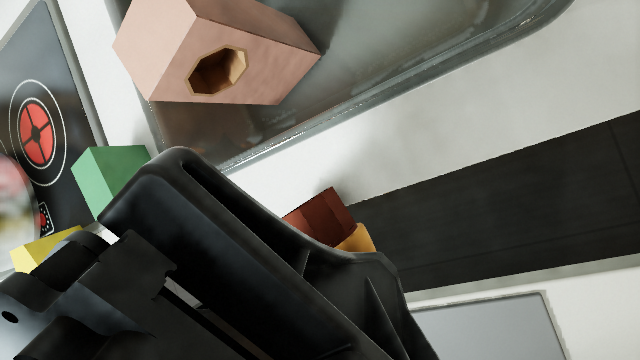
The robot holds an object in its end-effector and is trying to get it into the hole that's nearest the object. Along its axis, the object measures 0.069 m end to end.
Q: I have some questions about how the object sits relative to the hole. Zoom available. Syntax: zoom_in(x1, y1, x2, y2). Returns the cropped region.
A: zoom_in(60, 0, 380, 320)
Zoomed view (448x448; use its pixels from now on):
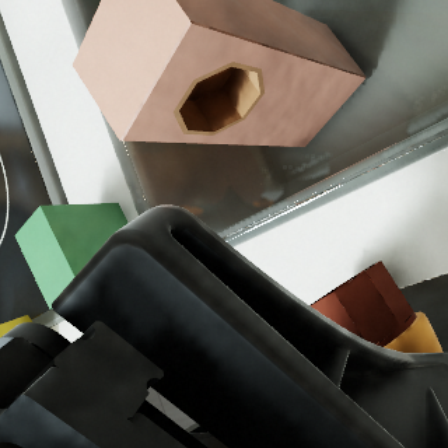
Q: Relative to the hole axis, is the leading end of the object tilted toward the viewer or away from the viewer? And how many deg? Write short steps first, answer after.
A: If it were straight, the object would be seen about 83° from end-on
It's seen about 91° from end-on
Its rear end leans 91 - 83 = 8° away from the viewer, so its leading end points toward the viewer
Answer: 8° toward
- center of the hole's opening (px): (222, 101)
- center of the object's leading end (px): (341, 283)
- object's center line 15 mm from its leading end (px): (365, 320)
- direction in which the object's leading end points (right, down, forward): [-0.56, -0.83, 0.02]
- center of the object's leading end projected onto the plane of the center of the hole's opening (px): (218, 104)
